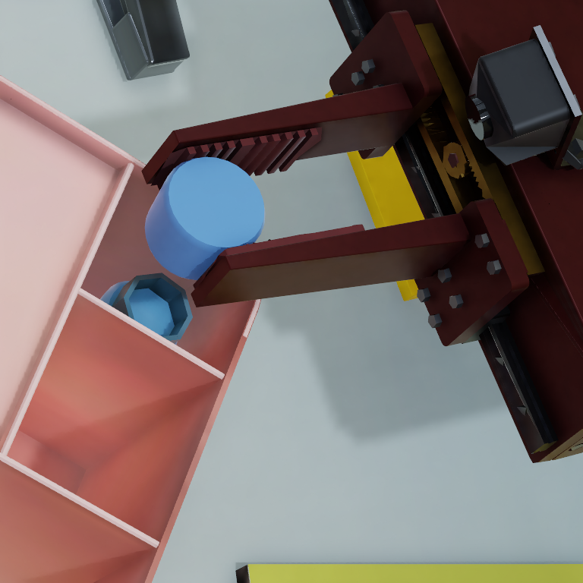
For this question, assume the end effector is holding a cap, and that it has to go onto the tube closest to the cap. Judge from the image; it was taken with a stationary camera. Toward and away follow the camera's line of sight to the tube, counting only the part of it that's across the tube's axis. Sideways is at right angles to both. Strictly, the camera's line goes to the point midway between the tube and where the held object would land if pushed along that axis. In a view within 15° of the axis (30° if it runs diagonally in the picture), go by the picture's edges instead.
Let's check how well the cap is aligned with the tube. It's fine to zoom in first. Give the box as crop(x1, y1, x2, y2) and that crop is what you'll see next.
crop(80, 100, 350, 370)
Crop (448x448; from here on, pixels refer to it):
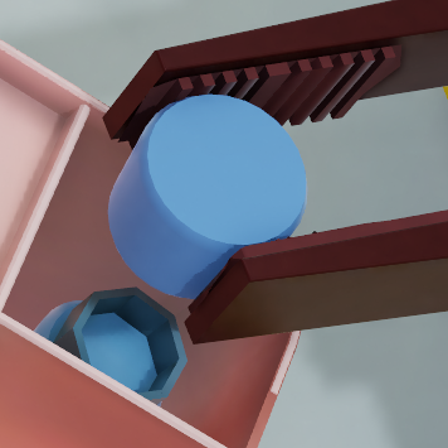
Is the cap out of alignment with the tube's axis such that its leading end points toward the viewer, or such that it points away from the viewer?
Away
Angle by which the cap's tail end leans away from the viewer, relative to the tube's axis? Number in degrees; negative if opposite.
-2
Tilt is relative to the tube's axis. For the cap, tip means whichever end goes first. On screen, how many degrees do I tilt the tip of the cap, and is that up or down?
8°, up
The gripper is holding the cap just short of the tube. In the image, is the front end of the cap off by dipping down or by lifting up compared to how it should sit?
down
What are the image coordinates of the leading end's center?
[181, 230]
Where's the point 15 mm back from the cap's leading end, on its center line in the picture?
[214, 186]
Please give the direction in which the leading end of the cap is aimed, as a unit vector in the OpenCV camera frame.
[-0.37, 0.43, 0.82]
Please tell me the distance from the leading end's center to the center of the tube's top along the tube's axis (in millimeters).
26.9
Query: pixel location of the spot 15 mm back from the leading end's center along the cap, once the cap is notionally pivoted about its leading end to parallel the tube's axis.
[225, 195]
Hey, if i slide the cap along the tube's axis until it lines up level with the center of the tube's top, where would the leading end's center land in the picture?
[108, 290]
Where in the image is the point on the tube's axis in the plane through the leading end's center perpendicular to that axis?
[205, 286]
